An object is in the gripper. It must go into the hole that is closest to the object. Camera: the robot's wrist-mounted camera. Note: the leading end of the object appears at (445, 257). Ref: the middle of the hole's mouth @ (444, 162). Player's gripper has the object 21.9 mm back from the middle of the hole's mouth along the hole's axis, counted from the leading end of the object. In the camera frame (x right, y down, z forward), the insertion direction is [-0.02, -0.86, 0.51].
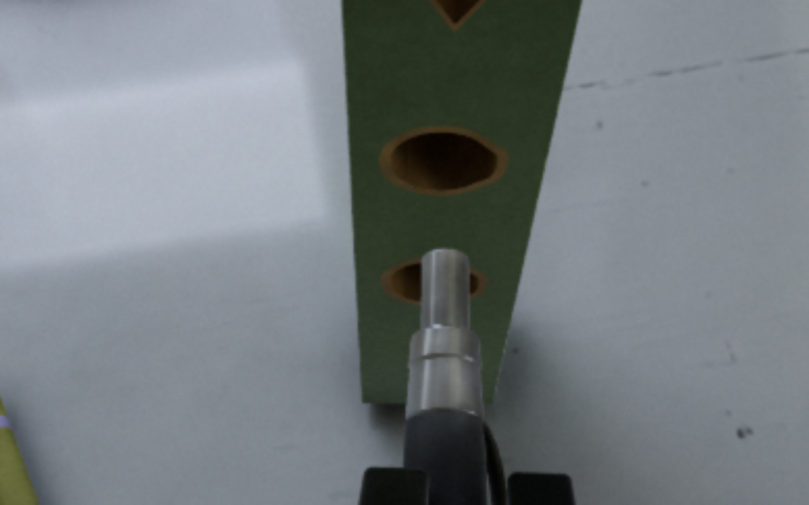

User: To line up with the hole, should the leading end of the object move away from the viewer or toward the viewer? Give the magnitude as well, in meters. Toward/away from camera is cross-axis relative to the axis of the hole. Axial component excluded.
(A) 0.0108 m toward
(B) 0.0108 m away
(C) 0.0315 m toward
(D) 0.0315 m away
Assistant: B
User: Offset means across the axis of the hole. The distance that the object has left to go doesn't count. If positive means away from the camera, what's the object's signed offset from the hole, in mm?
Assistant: -10.8 mm
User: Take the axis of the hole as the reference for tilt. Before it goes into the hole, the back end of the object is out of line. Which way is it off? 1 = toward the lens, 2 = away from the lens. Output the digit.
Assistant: 2
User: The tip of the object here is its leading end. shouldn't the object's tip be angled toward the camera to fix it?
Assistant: no
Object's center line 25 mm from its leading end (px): (444, 445)
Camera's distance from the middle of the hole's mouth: 16.7 cm
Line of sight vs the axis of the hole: 56.7°
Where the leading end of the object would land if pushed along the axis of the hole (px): (444, 120)
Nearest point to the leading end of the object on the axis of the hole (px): (444, 294)
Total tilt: 3.3°
